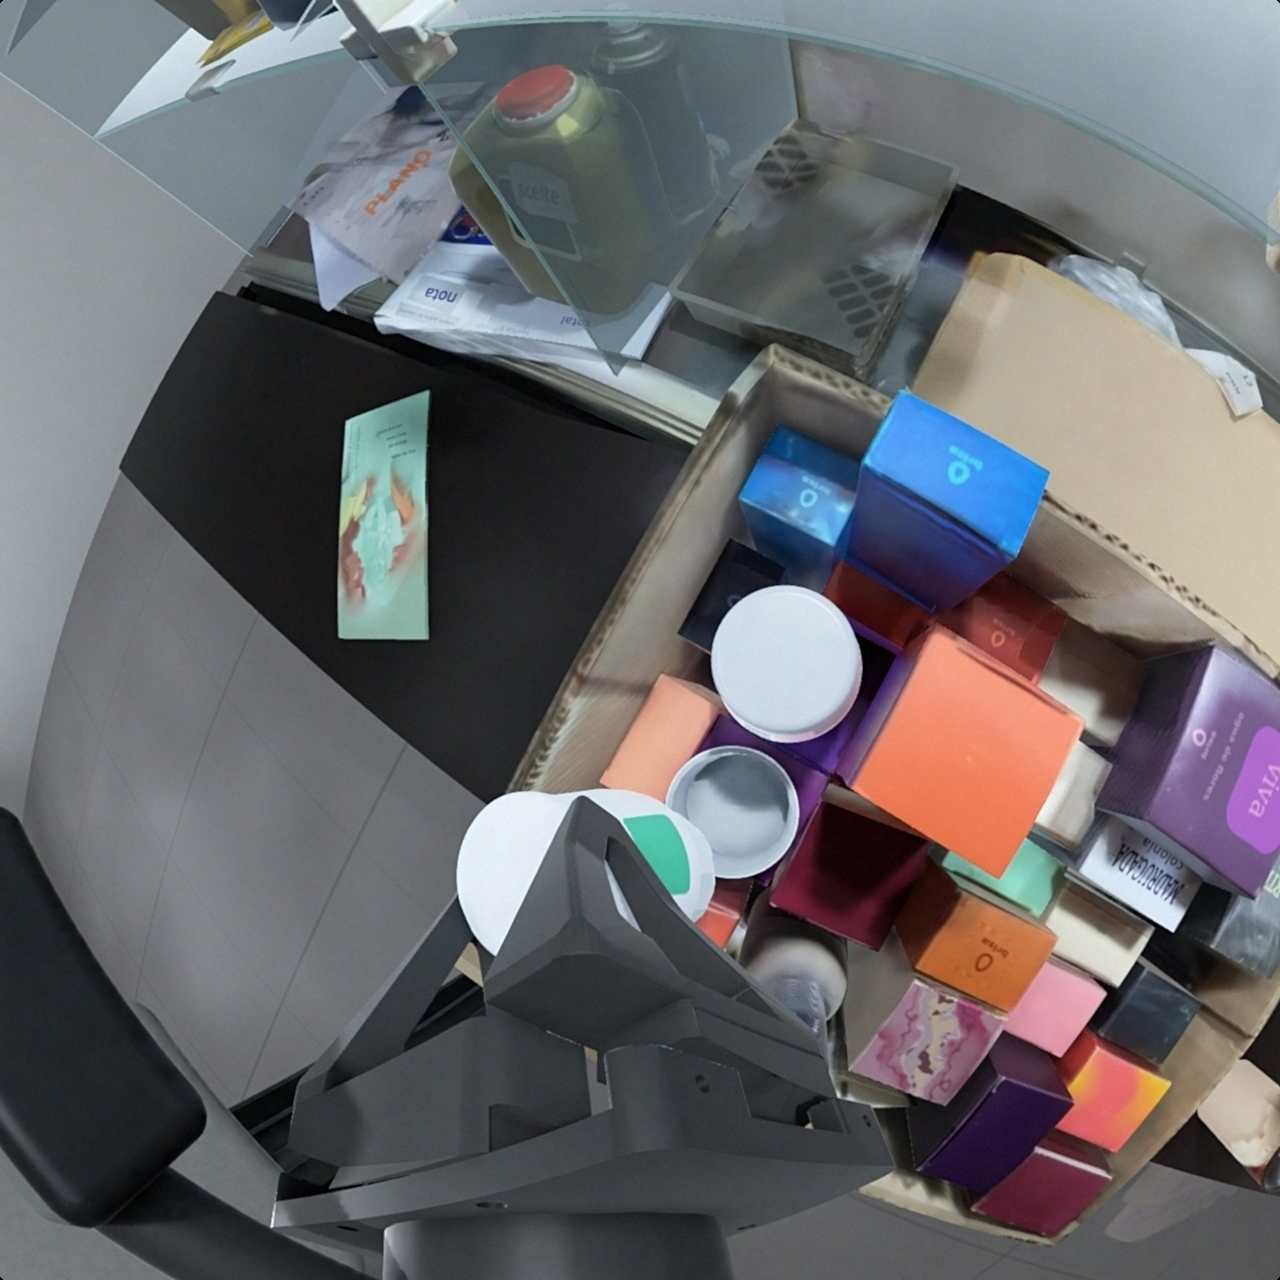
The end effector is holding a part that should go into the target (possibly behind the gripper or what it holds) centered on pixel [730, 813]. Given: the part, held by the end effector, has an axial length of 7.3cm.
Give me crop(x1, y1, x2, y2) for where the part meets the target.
crop(410, 610, 860, 1060)
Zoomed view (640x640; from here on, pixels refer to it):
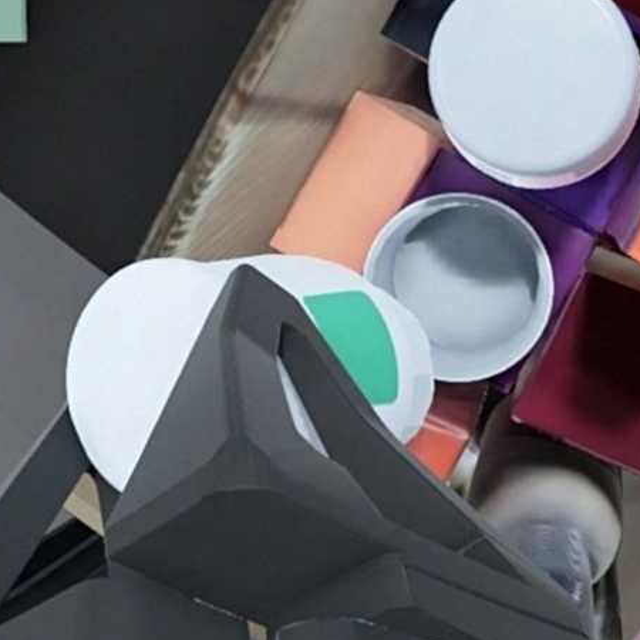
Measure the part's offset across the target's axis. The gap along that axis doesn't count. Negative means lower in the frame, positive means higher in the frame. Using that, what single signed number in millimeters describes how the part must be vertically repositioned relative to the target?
+16.5 mm
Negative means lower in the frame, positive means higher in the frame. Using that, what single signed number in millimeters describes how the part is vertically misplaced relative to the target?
-16.5 mm
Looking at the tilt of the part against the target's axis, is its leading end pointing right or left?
right
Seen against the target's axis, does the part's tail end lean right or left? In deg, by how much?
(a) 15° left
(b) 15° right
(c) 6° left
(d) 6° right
a
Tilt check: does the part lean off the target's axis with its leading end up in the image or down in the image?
down
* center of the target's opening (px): [456, 288]
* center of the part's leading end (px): [348, 374]
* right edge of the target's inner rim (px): [543, 289]
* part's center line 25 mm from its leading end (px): [293, 378]
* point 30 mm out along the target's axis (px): [440, 307]
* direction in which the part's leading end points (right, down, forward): [0.50, 0.29, 0.82]
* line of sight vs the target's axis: 11°
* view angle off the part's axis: 29°
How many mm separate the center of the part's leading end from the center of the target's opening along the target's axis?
Hard to tell from nearly end-on: probably 16 to 42 mm. A look from the side would settle it.
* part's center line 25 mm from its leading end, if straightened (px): [320, 401]
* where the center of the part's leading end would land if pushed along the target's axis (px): [380, 343]
